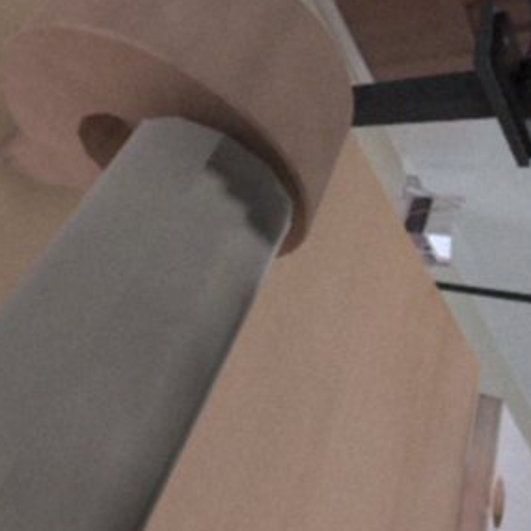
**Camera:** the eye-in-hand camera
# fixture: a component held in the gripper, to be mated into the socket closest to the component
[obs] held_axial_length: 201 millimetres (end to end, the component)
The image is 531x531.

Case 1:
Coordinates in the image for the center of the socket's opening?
(140, 165)

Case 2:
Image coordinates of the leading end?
(208, 179)

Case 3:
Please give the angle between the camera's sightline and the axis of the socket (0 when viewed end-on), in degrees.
65°

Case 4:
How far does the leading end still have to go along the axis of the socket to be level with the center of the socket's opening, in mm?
4.1 mm

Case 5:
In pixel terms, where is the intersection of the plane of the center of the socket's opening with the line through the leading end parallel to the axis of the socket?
(219, 159)

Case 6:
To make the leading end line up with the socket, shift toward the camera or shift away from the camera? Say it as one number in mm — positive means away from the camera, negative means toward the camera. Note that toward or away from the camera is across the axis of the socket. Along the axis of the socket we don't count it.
17.1

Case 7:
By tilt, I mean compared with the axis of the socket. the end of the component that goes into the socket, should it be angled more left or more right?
left
